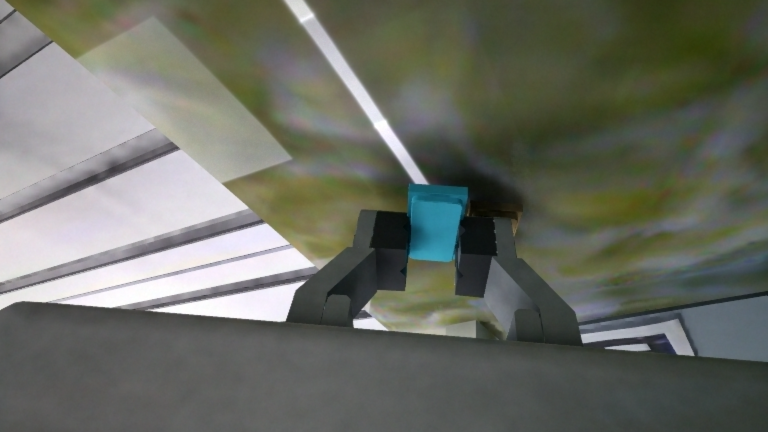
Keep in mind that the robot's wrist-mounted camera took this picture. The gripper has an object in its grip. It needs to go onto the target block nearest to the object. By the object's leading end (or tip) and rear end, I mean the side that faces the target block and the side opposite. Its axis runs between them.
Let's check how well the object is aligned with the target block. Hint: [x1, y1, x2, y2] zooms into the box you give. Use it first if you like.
[290, 0, 680, 390]
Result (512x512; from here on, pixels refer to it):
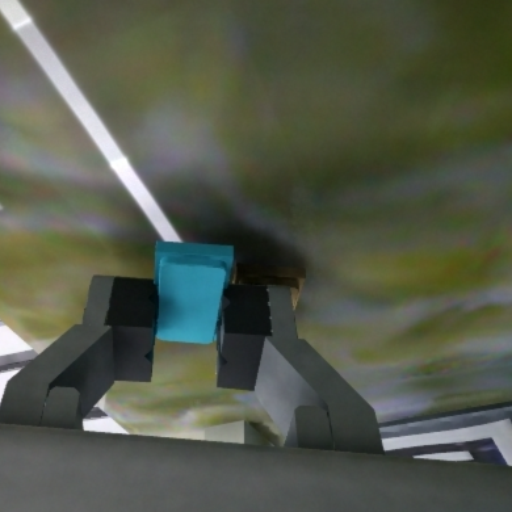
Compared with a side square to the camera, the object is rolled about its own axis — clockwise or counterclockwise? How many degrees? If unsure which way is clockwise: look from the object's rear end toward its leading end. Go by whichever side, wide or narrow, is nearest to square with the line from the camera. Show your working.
Across its leading end, its midline runs from [154, 286] to [224, 291]
Square to the camera, that would run from [154, 287] to [224, 290]
So it's rolled about 2° clockwise
Answer: 2 degrees clockwise
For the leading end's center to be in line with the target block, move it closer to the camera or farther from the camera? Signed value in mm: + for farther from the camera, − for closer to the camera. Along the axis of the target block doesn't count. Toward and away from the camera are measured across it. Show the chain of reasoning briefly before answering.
Leading end at [189, 288], target block at [255, 338]
Gap along the axis ≈ 4.1 mm
Pushed straight on, it lands at [190, 274]
Its miss has a component of 62.1 px closer to the camera
Scale that way ≈ 2.38 px/mm
Offset = 62.1 / 2.38 = 26.1 mm
Answer: +26.1
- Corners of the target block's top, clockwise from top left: [239, 282], [301, 287], [267, 383], [219, 378]
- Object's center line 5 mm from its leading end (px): [188, 307]
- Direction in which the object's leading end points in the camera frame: [0.10, -0.80, 0.60]
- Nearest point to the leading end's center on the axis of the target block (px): [255, 352]
